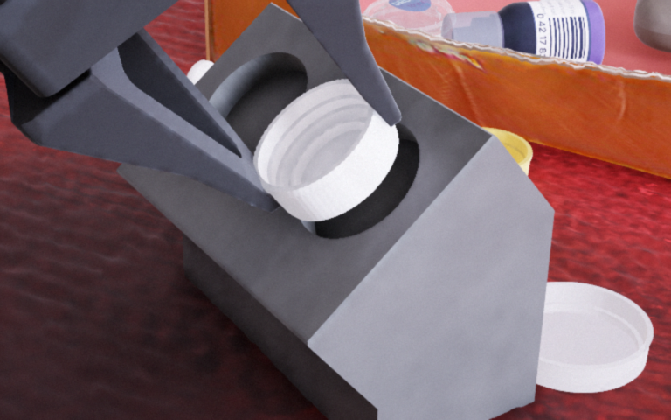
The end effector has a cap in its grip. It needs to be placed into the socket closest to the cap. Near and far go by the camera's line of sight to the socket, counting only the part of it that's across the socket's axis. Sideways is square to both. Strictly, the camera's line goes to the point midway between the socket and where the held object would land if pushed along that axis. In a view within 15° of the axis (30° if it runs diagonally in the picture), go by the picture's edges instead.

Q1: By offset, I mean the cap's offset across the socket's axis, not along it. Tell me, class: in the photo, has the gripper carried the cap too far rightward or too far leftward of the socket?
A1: It has carried it too far leftward.

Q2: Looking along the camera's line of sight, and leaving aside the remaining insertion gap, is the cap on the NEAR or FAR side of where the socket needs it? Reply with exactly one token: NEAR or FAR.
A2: FAR

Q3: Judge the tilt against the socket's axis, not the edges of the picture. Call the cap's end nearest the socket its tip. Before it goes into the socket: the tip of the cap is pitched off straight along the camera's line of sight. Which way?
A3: Toward the lens
